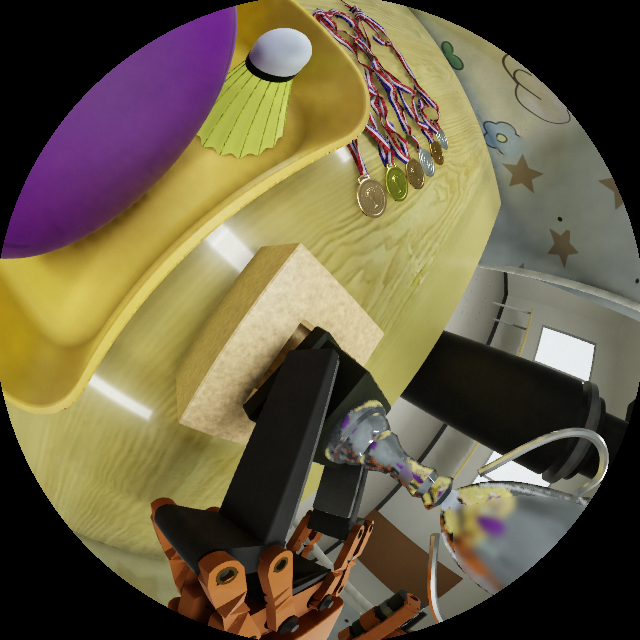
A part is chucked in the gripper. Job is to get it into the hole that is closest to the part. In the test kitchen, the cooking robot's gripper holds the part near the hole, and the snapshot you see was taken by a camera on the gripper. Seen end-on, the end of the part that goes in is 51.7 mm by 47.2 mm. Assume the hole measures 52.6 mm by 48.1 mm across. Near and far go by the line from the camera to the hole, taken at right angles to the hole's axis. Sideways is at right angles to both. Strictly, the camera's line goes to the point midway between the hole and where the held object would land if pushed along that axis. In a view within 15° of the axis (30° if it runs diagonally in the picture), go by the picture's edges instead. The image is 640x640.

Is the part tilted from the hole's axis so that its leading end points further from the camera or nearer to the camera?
Nearer
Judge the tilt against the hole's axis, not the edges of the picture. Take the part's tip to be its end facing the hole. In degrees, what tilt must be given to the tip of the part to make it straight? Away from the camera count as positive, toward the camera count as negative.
+5°
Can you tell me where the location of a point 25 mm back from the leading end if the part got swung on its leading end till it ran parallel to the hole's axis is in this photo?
(334, 416)
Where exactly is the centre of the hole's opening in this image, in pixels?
(305, 382)
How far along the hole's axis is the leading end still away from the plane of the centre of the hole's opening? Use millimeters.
4 mm
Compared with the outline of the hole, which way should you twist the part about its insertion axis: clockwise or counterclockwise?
Twist it counterclockwise.
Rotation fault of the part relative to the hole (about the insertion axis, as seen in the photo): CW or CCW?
CW
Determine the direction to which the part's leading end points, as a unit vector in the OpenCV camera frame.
[-0.60, -0.30, 0.74]
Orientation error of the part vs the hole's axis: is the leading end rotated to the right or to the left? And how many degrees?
2° left
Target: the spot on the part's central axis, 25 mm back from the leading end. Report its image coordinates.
(337, 417)
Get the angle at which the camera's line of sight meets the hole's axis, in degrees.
43
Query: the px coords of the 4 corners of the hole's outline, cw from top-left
(303, 317), (356, 360), (307, 429), (241, 407)
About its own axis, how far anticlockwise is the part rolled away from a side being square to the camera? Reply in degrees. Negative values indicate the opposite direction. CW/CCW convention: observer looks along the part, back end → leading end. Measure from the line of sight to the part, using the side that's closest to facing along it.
+2
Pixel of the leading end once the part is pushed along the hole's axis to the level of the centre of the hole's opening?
(302, 385)
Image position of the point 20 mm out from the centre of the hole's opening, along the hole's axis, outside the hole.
(326, 402)
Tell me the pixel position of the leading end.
(305, 389)
